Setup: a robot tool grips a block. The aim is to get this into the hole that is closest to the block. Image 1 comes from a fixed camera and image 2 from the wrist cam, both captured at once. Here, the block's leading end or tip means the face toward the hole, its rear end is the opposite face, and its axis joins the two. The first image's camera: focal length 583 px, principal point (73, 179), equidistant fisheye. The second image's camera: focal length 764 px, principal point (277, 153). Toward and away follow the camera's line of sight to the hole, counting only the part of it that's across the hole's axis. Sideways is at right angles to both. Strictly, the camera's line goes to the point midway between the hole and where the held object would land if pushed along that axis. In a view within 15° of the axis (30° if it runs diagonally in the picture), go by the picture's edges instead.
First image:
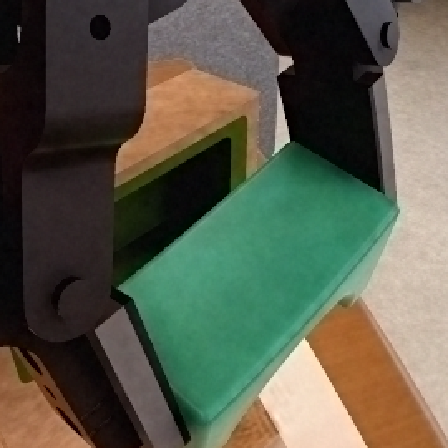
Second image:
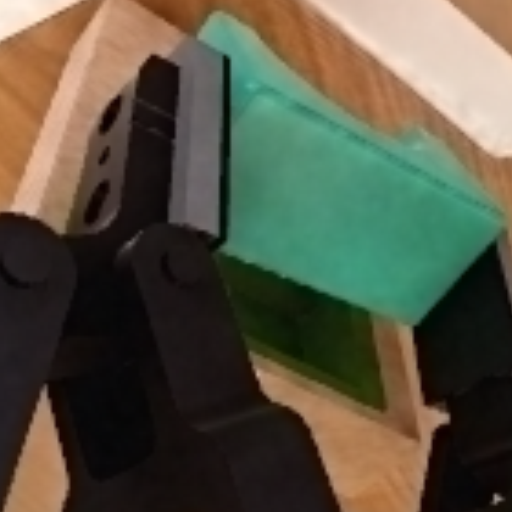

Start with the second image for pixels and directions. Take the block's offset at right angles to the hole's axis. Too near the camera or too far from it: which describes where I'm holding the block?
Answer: Too near the camera.
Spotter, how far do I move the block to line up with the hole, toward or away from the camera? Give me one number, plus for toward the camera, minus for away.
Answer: -4.2 mm
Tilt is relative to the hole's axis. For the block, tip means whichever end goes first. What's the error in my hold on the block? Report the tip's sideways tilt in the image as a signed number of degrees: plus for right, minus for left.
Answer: 6°
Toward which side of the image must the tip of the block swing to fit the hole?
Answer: Left
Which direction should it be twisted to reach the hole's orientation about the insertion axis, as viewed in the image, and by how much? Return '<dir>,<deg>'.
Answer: clockwise,9
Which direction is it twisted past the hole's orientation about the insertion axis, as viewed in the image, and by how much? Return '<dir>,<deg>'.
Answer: counterclockwise,9
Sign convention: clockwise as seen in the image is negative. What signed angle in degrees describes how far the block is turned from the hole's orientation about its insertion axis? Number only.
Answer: 9
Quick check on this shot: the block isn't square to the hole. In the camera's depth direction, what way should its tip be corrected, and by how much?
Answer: Away from the camera, 8°
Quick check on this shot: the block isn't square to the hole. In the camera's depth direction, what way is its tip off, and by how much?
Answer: Toward the camera, 8°
